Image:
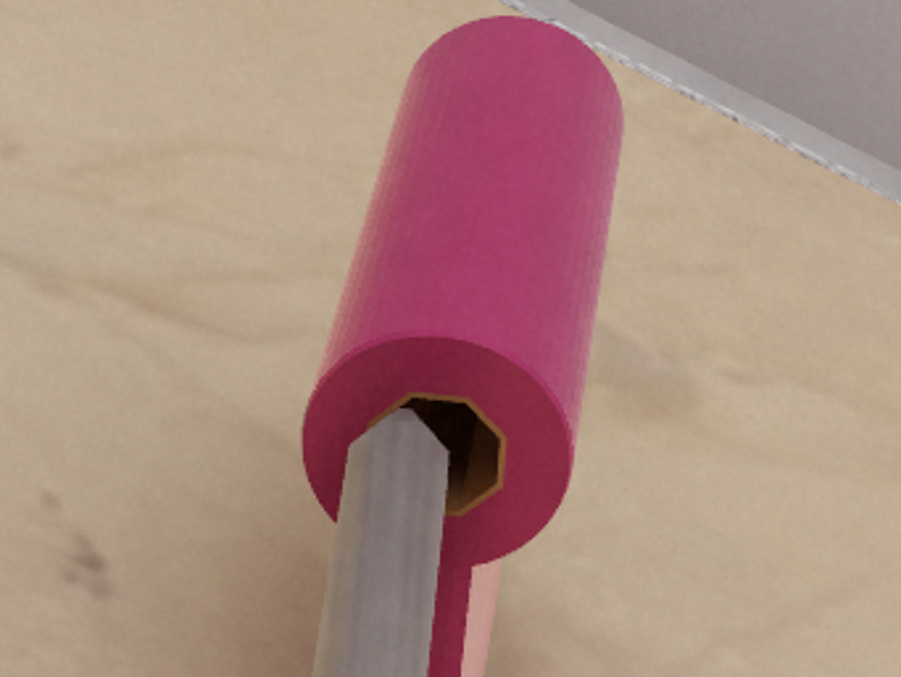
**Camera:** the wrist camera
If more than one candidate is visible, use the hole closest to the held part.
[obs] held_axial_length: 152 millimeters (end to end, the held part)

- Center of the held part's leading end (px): [404, 419]
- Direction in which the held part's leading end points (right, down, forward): [0.03, -0.46, 0.89]
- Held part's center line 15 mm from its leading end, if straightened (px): [372, 547]
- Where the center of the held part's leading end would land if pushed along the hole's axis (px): [410, 393]
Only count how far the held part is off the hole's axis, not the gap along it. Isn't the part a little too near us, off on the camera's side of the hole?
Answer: Yes
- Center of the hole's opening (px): [435, 454]
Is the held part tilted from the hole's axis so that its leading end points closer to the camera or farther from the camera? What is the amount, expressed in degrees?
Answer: 2° farther
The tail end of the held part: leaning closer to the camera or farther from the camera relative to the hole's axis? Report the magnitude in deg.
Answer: 2° closer
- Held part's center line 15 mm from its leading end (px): [388, 542]
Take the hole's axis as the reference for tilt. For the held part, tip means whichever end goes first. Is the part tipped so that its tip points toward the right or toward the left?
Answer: Its tip points toward the left.
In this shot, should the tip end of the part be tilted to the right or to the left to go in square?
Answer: It should be tilted to the right.
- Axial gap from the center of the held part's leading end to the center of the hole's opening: 0.32 cm
